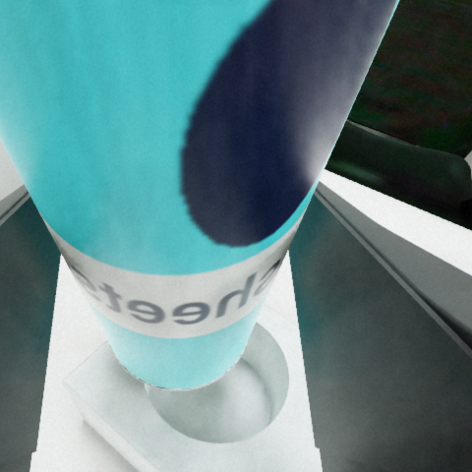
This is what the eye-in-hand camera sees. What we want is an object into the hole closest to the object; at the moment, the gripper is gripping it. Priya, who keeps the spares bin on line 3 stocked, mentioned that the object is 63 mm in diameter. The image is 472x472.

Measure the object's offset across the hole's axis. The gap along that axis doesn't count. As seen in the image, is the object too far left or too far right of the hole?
Too far left
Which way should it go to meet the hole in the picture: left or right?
Right
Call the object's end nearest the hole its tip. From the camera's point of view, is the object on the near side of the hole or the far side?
The far side.
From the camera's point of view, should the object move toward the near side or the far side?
Toward the near side.
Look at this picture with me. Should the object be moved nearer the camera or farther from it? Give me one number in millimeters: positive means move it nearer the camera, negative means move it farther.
+16.8 mm
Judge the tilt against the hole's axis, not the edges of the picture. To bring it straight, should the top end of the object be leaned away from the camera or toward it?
Lean it 10 degrees away from the camera.
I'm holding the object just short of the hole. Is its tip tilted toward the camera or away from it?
Away from the camera.
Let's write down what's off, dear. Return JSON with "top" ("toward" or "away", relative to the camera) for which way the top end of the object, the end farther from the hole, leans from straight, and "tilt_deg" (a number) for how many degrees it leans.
{"top": "toward", "tilt_deg": 10}
